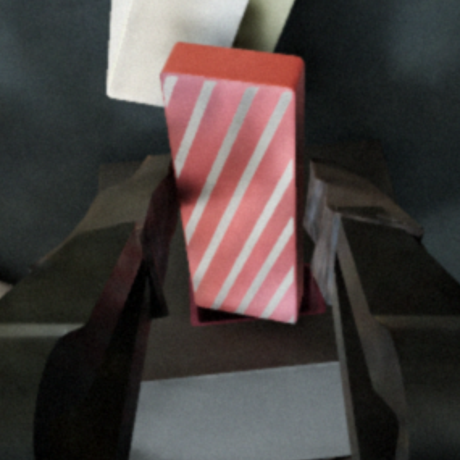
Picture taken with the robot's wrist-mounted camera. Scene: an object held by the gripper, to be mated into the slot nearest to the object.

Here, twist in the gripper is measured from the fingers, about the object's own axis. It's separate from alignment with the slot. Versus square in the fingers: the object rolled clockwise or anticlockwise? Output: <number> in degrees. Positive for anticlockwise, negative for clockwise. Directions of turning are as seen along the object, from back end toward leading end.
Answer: -13
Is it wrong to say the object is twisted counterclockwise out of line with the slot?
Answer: Yes
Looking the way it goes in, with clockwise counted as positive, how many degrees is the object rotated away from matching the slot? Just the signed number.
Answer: +19
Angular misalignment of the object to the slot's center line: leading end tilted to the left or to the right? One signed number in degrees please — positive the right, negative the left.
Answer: 0
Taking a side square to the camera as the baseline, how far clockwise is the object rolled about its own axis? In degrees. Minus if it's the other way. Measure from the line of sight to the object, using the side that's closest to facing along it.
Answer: 17
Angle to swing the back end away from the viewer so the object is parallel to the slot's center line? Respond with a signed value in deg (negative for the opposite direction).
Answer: 1
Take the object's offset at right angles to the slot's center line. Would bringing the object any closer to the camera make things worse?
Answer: Yes
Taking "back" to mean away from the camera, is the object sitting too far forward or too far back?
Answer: too far forward
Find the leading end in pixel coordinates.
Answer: (249, 299)
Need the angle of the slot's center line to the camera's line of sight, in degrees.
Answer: 35
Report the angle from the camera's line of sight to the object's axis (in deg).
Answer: 33
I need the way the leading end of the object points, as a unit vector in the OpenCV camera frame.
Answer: [0.03, 0.72, 0.70]
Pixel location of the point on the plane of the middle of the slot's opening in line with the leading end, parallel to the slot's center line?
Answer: (249, 304)
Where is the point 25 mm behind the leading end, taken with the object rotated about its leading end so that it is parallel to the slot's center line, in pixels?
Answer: (245, 234)
